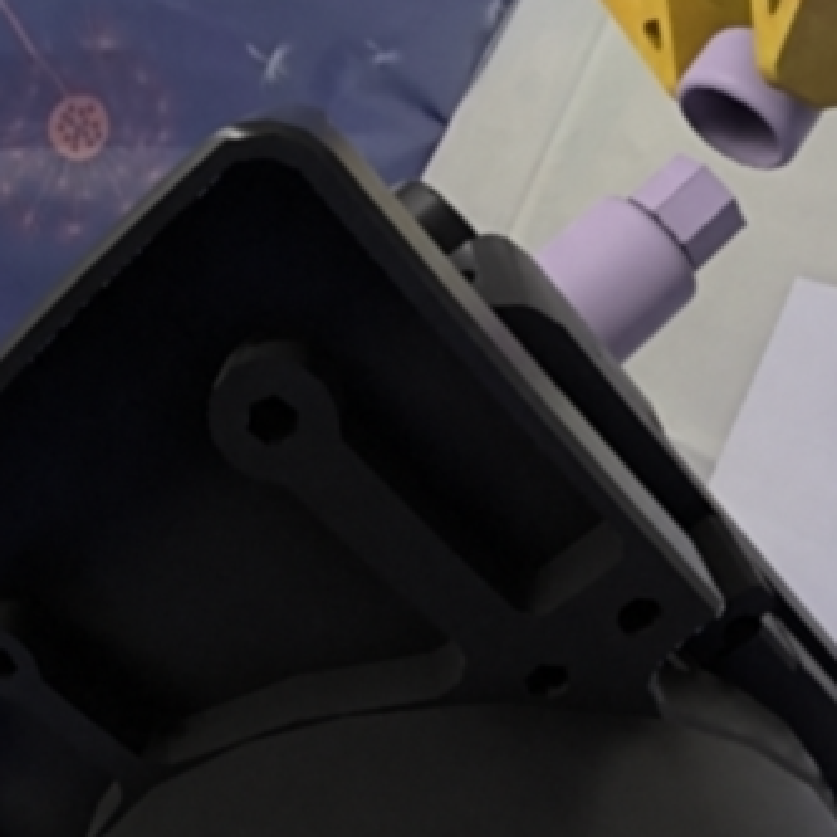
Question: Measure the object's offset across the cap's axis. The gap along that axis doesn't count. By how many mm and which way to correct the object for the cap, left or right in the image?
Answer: 3.0 mm left
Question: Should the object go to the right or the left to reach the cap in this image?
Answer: The left
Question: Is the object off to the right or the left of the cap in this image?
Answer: The right
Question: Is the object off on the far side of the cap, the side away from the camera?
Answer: Yes
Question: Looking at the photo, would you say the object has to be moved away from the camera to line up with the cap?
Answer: No
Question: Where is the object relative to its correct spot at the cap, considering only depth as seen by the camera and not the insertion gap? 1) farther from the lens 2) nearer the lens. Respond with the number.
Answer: 1
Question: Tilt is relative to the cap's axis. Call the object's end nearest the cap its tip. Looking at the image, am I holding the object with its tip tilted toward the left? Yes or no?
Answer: No
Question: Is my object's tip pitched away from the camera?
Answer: No.
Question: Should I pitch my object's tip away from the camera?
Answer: Yes.
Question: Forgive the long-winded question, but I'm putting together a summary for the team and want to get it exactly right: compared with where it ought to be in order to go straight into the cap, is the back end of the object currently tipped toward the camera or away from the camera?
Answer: Away
